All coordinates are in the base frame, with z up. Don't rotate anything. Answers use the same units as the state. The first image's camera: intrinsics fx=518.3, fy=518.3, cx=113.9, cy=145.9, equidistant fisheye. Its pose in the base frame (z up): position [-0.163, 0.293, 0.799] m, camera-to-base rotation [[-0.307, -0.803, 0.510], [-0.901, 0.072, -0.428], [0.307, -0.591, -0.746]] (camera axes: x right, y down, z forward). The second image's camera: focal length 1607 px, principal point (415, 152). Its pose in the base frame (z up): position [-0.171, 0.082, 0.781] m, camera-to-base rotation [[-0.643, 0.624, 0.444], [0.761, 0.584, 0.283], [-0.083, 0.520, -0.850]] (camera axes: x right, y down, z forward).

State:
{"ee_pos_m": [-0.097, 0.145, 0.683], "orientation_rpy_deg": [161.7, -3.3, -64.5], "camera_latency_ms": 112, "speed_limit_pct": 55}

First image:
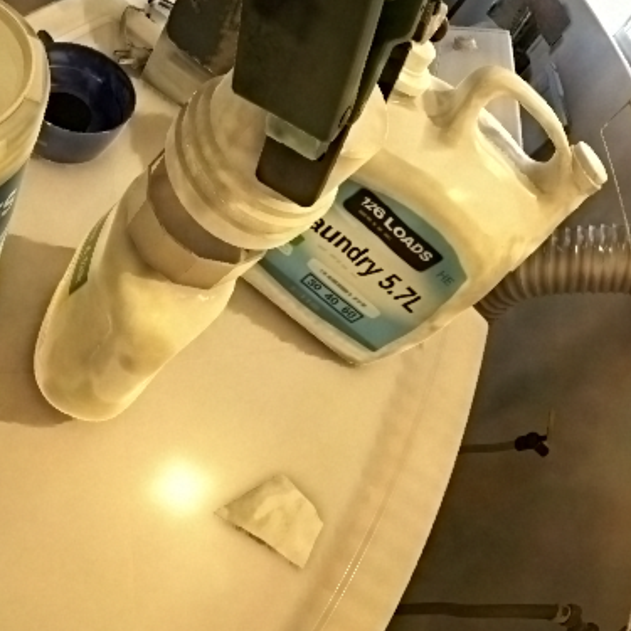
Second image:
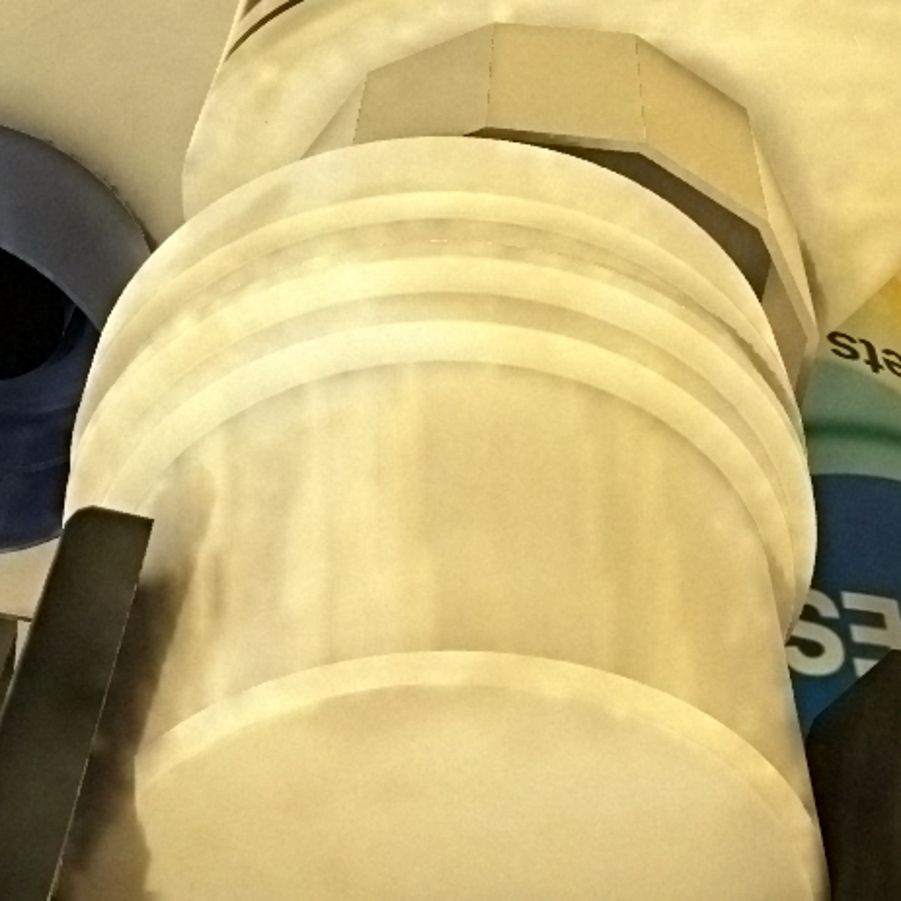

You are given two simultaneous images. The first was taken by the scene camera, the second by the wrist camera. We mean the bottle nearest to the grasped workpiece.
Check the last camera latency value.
112 ms
